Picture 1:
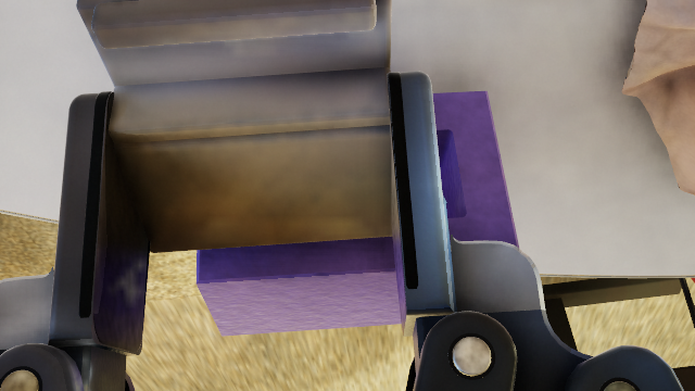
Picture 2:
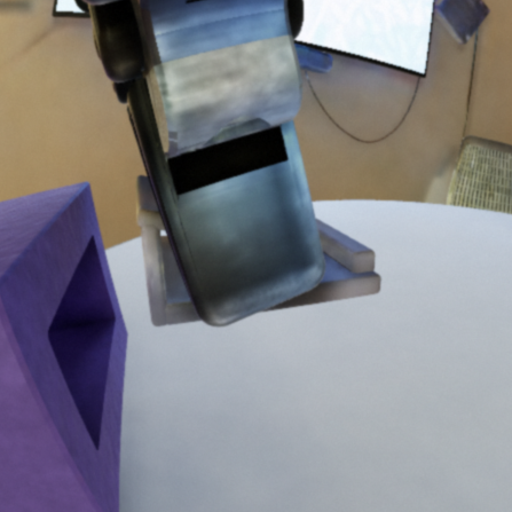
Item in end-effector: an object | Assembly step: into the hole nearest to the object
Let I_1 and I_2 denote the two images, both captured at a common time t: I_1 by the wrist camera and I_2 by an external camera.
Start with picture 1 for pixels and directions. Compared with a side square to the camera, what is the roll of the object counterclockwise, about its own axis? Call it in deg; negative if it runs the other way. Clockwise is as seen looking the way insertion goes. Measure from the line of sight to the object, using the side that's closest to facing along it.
-11
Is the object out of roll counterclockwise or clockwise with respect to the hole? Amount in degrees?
Clockwise, 1°
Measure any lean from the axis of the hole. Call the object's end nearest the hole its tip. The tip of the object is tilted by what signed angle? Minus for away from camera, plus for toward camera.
+6°
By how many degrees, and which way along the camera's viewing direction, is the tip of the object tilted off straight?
6° toward the camera
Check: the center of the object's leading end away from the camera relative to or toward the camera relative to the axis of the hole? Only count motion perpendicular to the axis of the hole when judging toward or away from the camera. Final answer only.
Toward
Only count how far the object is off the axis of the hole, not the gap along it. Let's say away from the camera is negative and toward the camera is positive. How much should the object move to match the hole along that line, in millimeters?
-9.8 mm
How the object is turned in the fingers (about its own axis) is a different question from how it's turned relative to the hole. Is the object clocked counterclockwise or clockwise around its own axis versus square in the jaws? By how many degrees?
Counterclockwise, 1°
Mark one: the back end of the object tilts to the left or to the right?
left
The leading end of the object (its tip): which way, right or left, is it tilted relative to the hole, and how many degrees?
Right, 4°
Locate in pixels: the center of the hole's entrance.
(352, 177)
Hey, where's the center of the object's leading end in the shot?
(273, 199)
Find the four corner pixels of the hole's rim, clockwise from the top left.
(243, 139), (452, 129), (467, 217), (244, 230)
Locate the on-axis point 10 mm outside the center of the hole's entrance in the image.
(355, 152)
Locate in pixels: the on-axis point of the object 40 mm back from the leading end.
(235, 39)
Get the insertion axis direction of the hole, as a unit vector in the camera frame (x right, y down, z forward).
[-0.03, 0.45, 0.89]
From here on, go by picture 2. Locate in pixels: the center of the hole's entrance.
(91, 323)
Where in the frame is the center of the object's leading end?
(139, 236)
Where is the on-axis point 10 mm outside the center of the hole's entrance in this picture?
(145, 312)
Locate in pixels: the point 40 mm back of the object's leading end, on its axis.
(324, 219)
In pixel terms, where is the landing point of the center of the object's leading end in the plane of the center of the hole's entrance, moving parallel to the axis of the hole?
(90, 247)
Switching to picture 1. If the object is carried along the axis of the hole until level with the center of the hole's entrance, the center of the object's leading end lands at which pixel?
(276, 223)
